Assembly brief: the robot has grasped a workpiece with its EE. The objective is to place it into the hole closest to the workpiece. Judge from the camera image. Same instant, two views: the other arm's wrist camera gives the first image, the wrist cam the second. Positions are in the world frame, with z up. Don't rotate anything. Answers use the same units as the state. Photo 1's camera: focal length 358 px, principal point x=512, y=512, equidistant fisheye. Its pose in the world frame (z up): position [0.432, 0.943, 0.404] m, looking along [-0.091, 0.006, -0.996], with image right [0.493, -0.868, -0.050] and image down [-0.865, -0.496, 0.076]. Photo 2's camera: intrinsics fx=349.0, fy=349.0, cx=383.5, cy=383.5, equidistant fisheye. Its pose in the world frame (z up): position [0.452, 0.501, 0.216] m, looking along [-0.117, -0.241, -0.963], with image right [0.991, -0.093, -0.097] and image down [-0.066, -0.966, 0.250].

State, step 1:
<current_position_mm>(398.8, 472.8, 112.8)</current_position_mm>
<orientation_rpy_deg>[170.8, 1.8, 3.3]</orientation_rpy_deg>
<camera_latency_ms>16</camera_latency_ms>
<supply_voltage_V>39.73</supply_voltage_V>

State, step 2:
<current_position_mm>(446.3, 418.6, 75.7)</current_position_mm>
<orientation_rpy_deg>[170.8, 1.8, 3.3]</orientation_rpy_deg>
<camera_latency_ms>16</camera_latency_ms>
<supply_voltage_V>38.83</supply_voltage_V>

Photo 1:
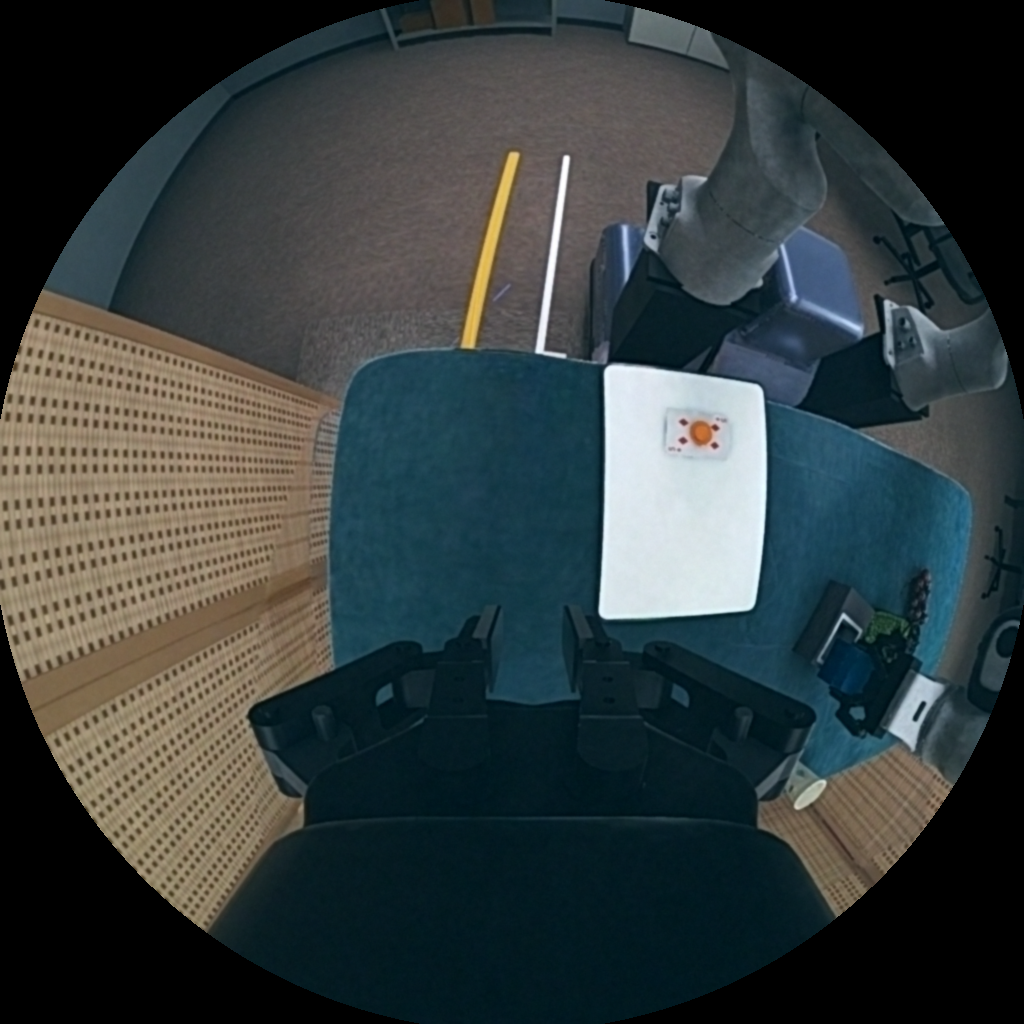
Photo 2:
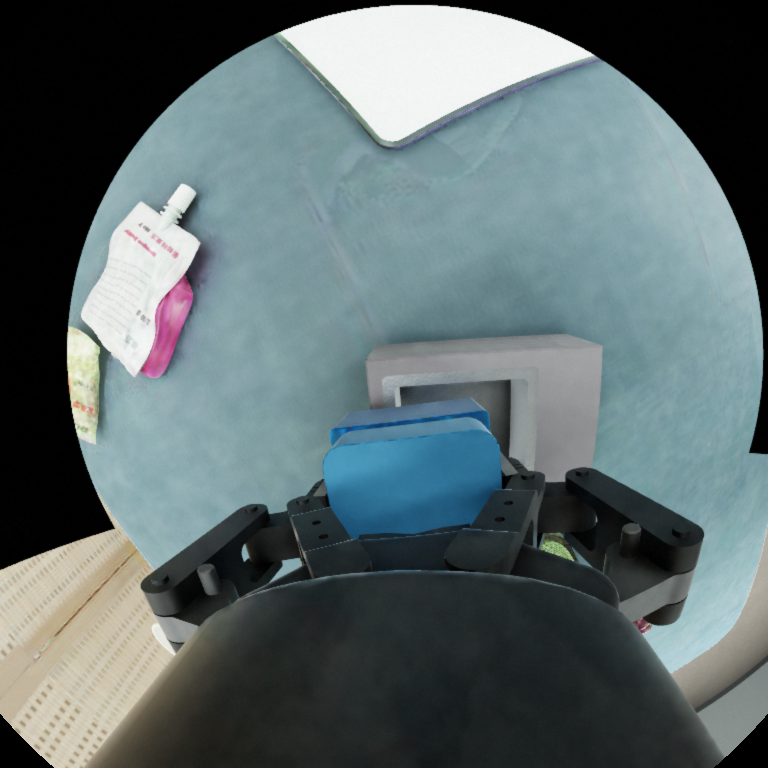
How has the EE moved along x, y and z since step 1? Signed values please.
(47.5, -54.2, -37.1)

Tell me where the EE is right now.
(446.3, 418.6, 75.7)
